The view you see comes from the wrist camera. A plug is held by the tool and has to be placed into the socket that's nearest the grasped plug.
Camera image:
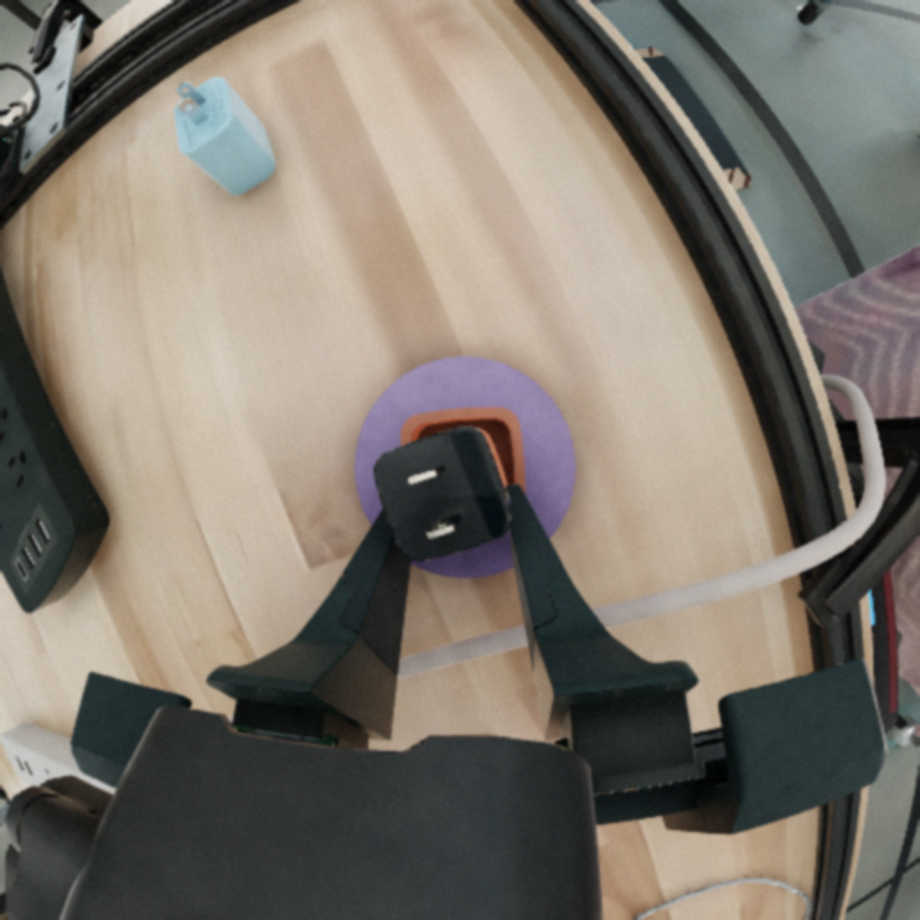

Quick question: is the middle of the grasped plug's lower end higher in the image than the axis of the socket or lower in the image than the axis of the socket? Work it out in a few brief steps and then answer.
Leading end at [457, 481], socket at [462, 468]
Gap along the axis ≈ 3.2 mm
Pushed straight in, it lands at [458, 480]
Its miss has a component of 11.8 px down in the image
Scale that way ≈ 2.96 px/mm
Offset = 11.8 / 2.96 = 4.0 mm
=> lower

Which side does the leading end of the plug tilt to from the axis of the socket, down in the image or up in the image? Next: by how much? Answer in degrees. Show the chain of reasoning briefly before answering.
Leading end at [457, 481]
50 mm back along its center line: [433, 502]
If it were straight, that would be at [432, 498]
The difference has a component of 3.9 px down in the image
At about 4.4 px/mm, that's 3.9 / 4.4 = 0.9 mm
Its tail end leans asin(0.9 / 50) = 1° that way, so its leading end points up in the image
=> up, 1°

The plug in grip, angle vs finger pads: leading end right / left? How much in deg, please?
left, 1°

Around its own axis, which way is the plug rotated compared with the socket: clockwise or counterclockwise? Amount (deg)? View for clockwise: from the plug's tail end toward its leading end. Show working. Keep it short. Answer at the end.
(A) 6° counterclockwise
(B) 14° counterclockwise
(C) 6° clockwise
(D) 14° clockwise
Across its leading end, its midline runs from [442, 437] to [471, 524]
Matched to the socket, that would run from [453, 435] to [460, 526]
So it's rolled about 14° counterclockwise
=> B

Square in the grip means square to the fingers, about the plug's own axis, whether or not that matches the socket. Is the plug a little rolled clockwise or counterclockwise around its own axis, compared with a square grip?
counterclockwise
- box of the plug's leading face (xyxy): [398, 422, 516, 537]
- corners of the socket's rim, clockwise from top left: [408, 422], [510, 414], [517, 515], [415, 521]
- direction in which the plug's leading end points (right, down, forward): [0.10, -0.05, 0.99]
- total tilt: 1°
